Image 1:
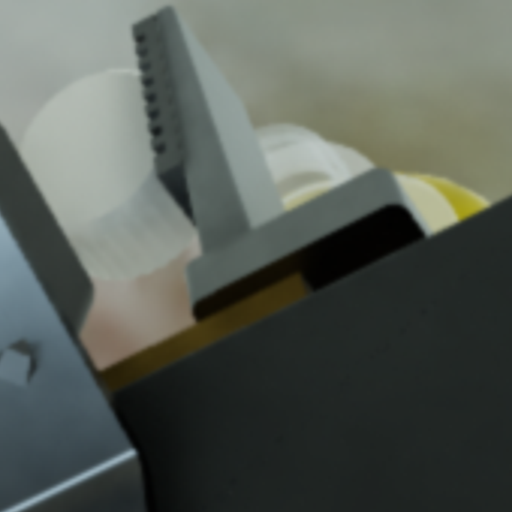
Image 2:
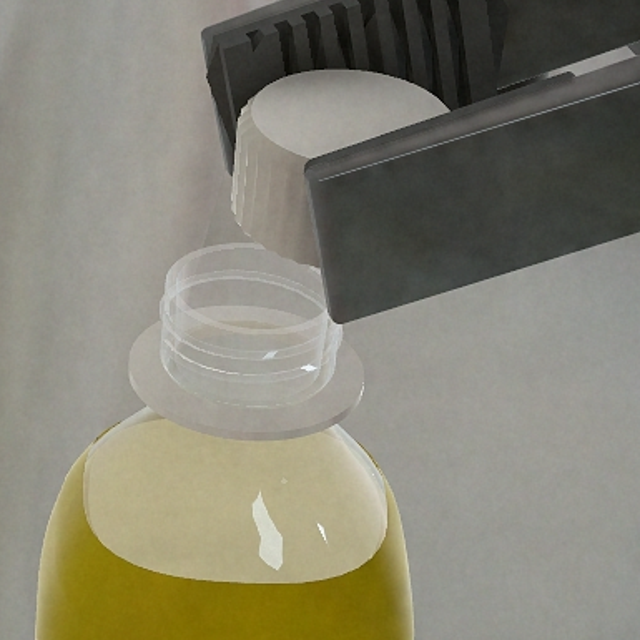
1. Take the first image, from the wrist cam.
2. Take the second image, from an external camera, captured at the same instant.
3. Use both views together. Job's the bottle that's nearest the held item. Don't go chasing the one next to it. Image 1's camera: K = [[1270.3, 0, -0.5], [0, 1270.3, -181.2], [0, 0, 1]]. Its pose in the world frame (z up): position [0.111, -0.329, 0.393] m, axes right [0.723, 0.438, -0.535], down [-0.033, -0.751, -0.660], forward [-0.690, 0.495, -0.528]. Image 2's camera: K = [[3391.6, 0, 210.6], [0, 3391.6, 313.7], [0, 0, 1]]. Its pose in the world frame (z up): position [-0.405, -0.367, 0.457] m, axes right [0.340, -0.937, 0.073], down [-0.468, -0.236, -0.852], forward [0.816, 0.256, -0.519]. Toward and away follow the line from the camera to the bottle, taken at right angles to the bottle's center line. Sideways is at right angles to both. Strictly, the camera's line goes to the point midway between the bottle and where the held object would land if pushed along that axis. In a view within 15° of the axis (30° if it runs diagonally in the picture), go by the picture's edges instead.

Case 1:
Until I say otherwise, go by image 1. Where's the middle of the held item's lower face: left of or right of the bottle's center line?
Left
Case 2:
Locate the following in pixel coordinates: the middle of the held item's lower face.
(136, 194)
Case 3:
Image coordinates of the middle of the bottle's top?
(268, 188)
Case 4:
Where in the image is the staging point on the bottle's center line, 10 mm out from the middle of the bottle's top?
(243, 158)
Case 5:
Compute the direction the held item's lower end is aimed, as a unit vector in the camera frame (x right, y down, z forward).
[0.54, 0.66, 0.52]
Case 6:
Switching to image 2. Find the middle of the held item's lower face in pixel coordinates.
(342, 216)
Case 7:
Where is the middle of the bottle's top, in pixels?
(254, 287)
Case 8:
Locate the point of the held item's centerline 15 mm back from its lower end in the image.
(352, 118)
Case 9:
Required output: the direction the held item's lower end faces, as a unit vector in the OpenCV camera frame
[-0.06, 0.85, 0.52]
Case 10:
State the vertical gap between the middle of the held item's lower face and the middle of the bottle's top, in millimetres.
20.3 mm
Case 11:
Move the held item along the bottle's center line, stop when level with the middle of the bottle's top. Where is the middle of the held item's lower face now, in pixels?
(329, 343)
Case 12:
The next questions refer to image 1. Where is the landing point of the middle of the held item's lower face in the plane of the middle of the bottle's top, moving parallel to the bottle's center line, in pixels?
(193, 254)
